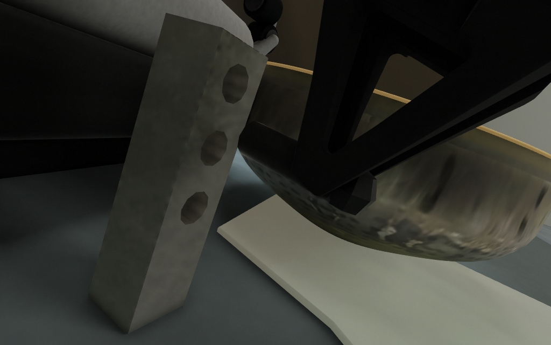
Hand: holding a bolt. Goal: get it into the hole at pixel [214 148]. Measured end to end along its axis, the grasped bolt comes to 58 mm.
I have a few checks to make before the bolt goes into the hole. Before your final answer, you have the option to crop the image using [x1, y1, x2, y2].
[180, 50, 400, 270]
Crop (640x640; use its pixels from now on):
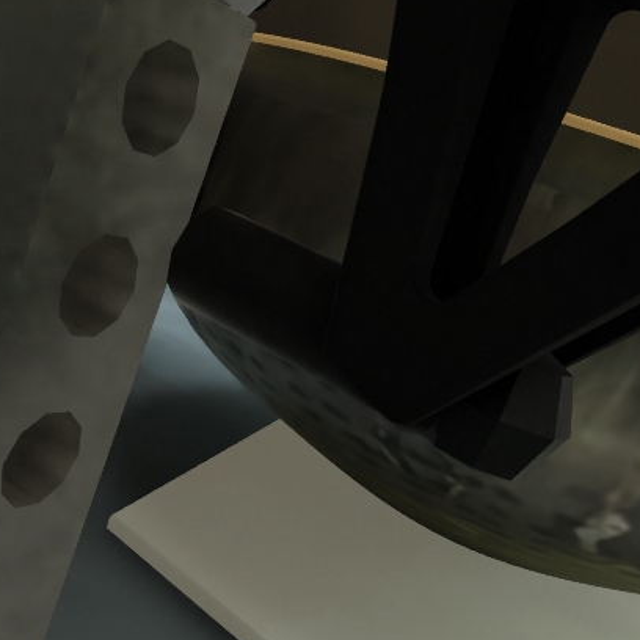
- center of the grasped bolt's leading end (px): (203, 255)
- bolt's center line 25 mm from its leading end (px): (339, 325)
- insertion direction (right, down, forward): [-0.81, -0.39, 0.43]
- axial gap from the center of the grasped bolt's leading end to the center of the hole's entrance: 16 mm
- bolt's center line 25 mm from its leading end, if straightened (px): (344, 318)
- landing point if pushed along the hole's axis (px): (125, 220)

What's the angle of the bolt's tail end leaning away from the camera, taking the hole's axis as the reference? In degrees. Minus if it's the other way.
-1

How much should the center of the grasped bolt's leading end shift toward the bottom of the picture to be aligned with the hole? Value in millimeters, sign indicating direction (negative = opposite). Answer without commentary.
11

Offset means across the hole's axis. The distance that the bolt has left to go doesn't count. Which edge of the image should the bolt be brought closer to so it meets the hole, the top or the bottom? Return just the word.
bottom

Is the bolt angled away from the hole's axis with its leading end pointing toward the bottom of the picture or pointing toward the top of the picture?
up

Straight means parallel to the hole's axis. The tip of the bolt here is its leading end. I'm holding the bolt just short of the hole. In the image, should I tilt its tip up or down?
Down
